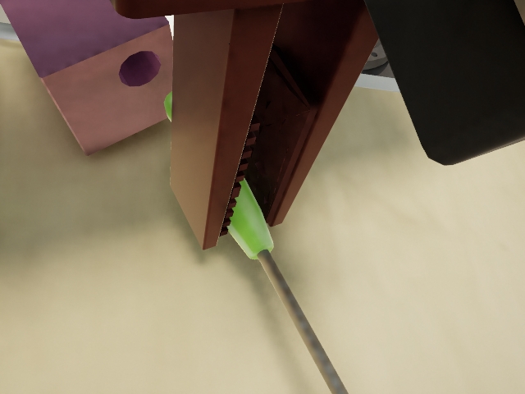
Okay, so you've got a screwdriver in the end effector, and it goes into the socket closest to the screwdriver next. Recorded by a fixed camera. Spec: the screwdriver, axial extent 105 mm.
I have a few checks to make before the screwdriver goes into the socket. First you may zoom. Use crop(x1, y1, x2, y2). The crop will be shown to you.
crop(30, 0, 200, 170)
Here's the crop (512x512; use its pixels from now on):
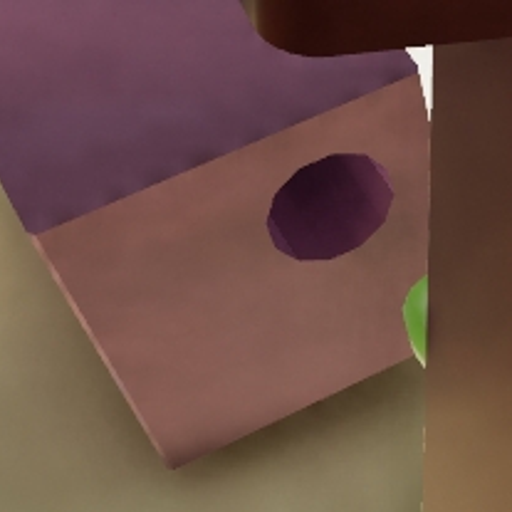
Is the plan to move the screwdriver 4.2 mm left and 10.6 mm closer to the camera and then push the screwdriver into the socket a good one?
Not yet. Tilt the screwdriver's rear end 4.3 deg right and 3.6 deg farther from the camera, pivoting on its leading end. Then make that move, and push it straight in.
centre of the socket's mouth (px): (331, 208)
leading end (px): (443, 297)
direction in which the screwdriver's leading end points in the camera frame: [-0.45, -0.77, 0.45]
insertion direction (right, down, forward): [-0.53, -0.75, 0.39]
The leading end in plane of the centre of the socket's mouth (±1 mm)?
no
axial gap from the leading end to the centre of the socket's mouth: 7.4 mm
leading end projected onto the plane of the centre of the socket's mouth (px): (410, 247)
